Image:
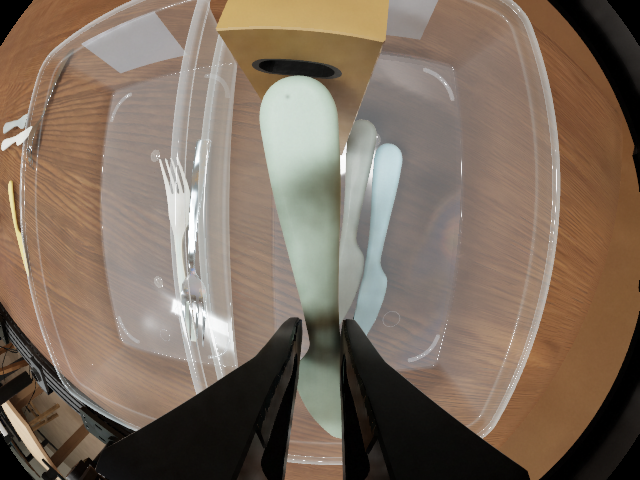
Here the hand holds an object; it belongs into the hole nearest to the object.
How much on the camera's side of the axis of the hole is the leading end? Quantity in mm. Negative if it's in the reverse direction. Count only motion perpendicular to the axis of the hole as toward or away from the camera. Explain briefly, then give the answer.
Leading end at (292, 76), hole at (295, 68)
Gap along the axis ≈ 4.1 mm
Pushed straight in, it lands at (295, 65)
Its miss has a component of 3.2 px toward the camera
Scale that way ≈ 1.54 px/mm
Offset = 3.2 / 1.54 = 2.1 mm
So: 2.1
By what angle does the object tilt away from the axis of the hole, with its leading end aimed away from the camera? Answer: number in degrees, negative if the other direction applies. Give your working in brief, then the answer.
If it were straight, the object would be seen about 63° from end-on
It's seen about 72° from end-on
Its tail end leans 72 - 63 = 9° away from the camera, so its leading end points toward the camera
So: -9
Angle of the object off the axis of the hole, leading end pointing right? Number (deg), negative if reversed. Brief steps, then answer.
Leading end at (292, 76)
50 mm back along its center line: (312, 240)
If it were straight, that would be at (263, 247)
The difference has a component of 50.3 px right
At about 3.4 px/mm, that's 50.3 / 3.4 = 14.8 mm
Its tail end leans asin(14.8 / 50) = 17° that way, so its leading end points left
So: -17
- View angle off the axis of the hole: 61 deg
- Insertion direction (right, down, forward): [0.16, -0.98, -0.14]
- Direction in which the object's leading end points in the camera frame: [-0.11, -0.94, -0.33]
